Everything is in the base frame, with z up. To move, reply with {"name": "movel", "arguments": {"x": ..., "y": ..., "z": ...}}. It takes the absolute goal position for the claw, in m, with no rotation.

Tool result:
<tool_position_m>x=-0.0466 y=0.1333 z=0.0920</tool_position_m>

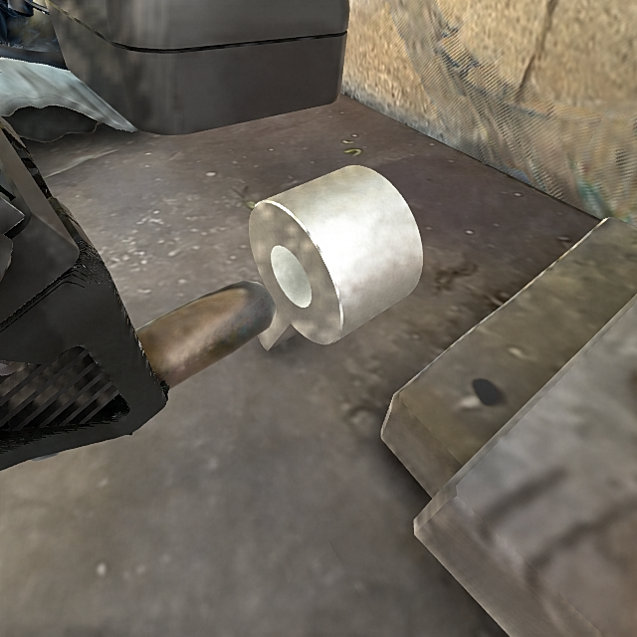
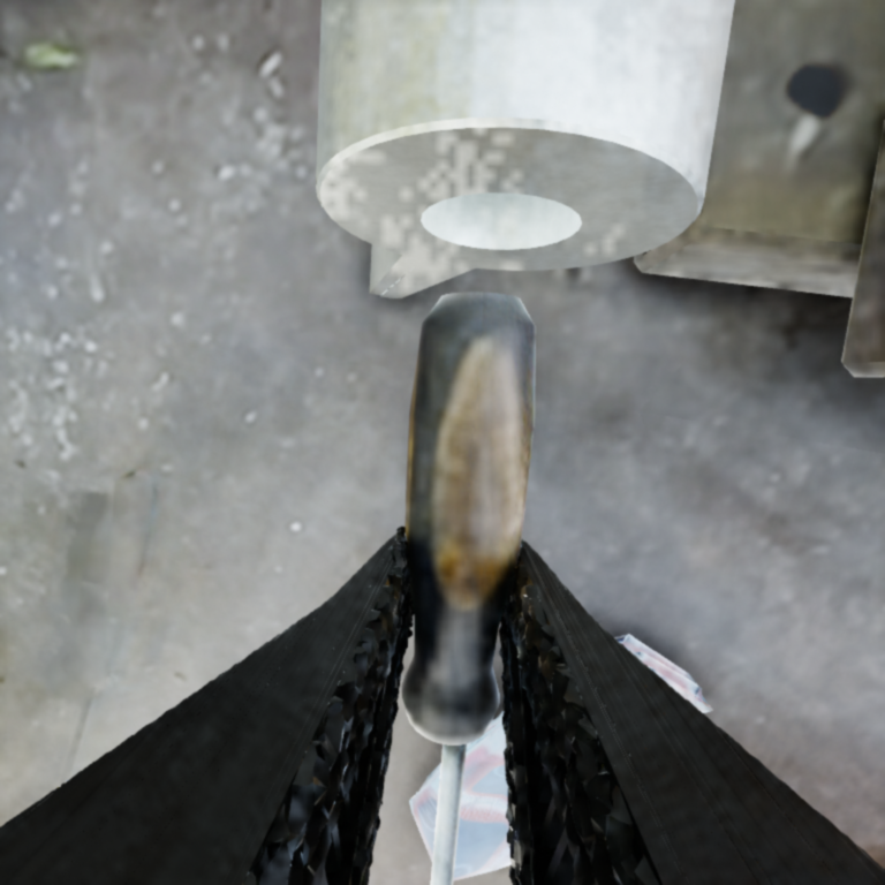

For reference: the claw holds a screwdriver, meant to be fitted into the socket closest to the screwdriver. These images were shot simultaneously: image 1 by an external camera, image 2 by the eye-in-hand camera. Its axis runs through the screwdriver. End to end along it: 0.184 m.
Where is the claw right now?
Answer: x=-0.0466 y=0.1333 z=0.0920
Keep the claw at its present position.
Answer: {"name": "movel", "arguments": {"x": -0.0466, "y": 0.1333, "z": 0.0920}}
